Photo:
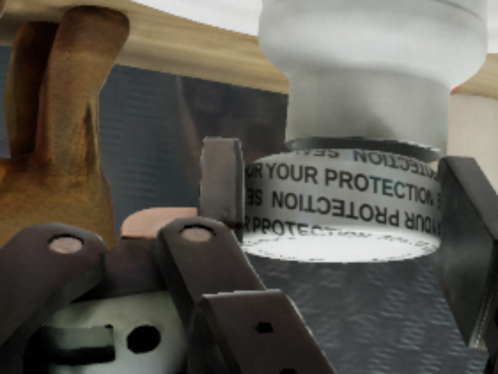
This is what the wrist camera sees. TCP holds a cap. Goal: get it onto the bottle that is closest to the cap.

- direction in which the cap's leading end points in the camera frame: [0.04, -0.97, 0.25]
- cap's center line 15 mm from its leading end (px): [337, 248]
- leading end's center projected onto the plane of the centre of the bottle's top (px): [340, 149]

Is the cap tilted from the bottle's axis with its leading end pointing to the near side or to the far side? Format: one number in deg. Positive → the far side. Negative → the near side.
6

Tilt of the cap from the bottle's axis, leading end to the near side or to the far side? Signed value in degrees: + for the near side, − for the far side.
-6
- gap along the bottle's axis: 4.5 mm
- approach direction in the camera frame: [0.10, -0.99, 0.14]
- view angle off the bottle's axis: 81°

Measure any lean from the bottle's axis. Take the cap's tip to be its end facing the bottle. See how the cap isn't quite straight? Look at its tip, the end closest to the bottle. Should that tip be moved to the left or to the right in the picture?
Right

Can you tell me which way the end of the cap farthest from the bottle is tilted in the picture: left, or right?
Right
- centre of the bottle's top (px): [365, 151]
